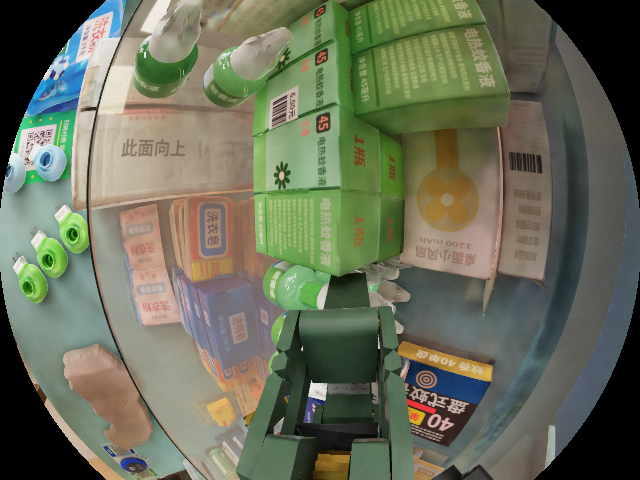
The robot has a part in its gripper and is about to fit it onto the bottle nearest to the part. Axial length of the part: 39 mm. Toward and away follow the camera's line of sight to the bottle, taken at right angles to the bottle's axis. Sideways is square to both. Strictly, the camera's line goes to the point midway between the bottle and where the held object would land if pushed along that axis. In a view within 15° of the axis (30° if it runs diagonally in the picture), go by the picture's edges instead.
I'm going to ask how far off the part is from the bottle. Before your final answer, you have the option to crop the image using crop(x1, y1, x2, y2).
crop(270, 250, 370, 350)
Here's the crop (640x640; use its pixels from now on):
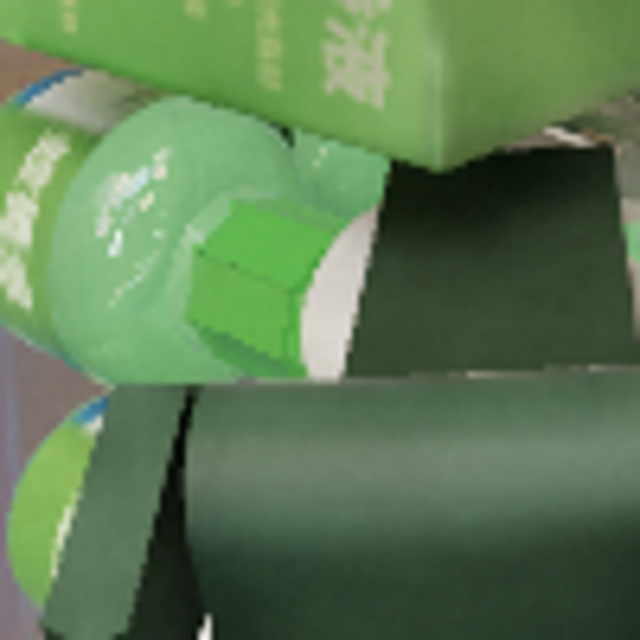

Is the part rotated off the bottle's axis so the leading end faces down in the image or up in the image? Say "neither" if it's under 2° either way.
Up

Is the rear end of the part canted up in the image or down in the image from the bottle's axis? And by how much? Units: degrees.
8° down

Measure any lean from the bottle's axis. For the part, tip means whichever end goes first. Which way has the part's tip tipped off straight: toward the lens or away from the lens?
Away from the lens, by 8°.

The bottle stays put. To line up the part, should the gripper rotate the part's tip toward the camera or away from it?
Rotate the tip 8° toward the camera.

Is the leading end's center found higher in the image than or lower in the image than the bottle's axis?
Higher

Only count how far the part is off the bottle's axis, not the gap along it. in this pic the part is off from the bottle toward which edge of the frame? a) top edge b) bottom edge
a
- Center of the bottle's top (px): (343, 316)
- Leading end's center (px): (397, 300)
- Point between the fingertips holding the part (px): (513, 329)
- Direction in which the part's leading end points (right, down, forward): [-0.58, -0.18, 0.79]
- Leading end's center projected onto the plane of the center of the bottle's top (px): (355, 285)
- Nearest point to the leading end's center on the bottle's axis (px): (384, 332)
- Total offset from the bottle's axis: 3.9 mm
